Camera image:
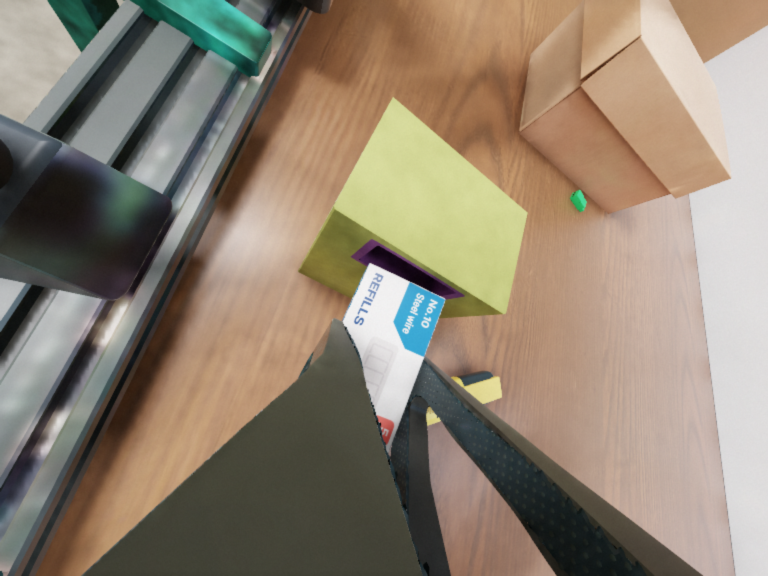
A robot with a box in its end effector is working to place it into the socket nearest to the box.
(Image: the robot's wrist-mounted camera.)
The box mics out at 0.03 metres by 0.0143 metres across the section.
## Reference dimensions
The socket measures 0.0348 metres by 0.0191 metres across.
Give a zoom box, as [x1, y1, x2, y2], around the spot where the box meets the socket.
[310, 230, 520, 440]
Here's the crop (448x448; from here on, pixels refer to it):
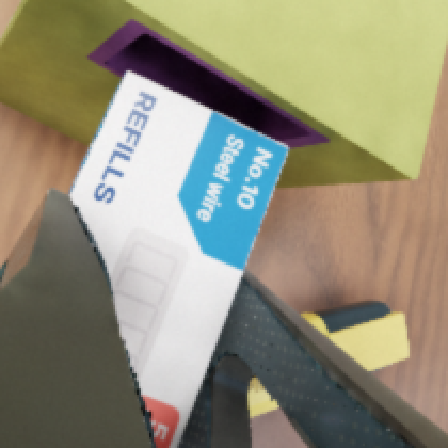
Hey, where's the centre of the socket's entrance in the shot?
[205, 97]
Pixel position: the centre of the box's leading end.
[199, 115]
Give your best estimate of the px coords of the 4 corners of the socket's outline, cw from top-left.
[103, 63], [145, 31], [314, 134], [249, 146]
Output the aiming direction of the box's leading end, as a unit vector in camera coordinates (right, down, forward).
[0.39, -0.89, 0.22]
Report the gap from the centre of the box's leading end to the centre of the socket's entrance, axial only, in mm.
3.7 mm
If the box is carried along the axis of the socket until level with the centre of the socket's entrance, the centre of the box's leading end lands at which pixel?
[206, 97]
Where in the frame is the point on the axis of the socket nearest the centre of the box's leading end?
[198, 115]
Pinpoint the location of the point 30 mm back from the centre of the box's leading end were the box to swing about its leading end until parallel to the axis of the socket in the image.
[136, 282]
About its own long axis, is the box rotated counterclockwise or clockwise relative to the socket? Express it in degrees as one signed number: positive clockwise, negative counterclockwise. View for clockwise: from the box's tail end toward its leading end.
-13
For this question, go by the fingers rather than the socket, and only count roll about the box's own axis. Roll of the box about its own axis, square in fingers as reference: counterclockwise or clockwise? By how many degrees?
counterclockwise, 12°
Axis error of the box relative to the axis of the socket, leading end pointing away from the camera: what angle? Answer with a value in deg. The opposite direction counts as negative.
-6
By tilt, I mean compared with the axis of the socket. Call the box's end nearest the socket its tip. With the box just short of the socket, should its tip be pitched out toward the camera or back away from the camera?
Back away from the camera
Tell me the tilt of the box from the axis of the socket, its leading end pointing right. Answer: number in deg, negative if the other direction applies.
2
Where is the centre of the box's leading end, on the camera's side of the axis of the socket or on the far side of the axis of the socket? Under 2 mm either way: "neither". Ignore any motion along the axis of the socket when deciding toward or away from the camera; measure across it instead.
neither
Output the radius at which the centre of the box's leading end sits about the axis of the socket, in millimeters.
0.3 mm
